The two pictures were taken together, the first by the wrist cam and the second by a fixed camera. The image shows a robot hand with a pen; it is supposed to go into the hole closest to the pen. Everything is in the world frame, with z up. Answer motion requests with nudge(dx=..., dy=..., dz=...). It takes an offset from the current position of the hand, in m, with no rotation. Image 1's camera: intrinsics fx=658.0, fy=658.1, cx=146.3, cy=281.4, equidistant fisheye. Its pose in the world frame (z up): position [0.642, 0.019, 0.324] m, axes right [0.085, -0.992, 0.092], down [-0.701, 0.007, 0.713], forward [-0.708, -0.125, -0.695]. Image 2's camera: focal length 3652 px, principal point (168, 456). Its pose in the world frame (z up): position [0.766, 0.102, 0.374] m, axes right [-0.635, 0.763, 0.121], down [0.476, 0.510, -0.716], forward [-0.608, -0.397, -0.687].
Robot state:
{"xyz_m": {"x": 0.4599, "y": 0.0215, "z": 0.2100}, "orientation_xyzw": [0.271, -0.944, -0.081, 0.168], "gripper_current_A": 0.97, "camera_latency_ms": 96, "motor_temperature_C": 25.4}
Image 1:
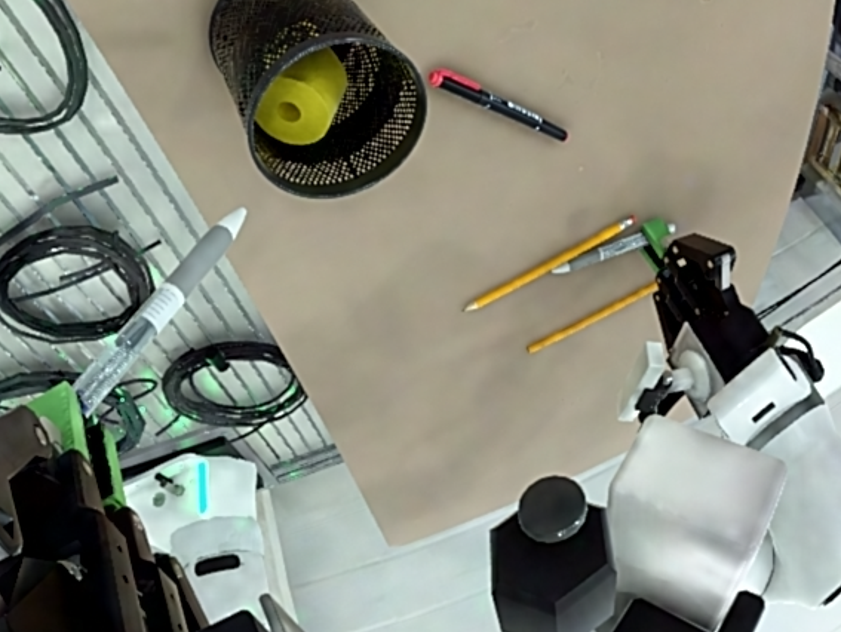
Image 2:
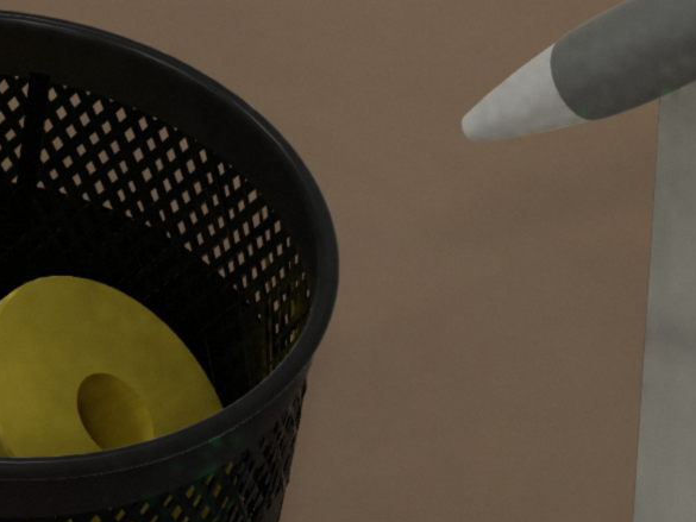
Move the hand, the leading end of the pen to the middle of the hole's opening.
nudge(dx=0.0128, dy=-0.0327, dz=-0.0589)
